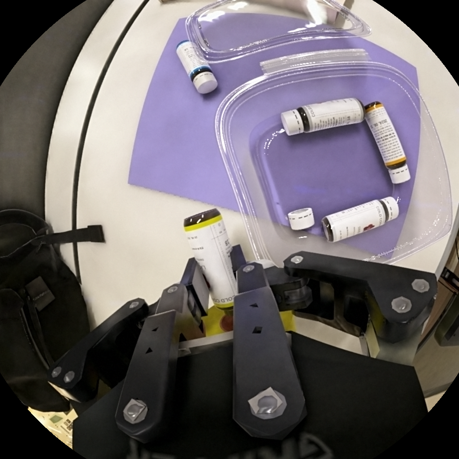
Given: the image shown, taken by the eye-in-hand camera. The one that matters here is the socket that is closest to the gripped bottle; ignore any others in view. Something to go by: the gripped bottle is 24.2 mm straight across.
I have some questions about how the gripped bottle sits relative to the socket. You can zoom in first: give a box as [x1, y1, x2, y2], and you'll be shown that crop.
[140, 170, 360, 390]
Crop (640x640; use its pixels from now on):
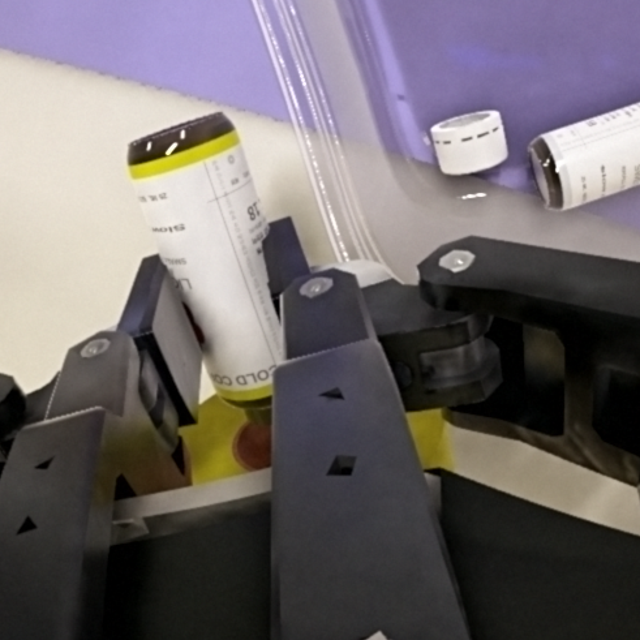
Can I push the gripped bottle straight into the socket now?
Yes. It's lined up and straight, so push it straight in.
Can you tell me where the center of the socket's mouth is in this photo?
x=293, y=432
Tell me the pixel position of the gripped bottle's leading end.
x=275, y=404
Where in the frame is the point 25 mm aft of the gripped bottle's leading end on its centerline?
x=242, y=318
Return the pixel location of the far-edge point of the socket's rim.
x=282, y=403
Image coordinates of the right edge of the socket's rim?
x=348, y=411
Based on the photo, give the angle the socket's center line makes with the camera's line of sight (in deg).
54
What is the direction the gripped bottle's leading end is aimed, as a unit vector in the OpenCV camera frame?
[0.30, 0.94, 0.18]
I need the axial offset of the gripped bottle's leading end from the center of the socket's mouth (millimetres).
10.0
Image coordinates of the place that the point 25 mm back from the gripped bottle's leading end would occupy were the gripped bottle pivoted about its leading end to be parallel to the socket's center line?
x=243, y=317
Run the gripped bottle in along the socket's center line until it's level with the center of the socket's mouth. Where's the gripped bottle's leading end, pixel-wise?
x=286, y=434
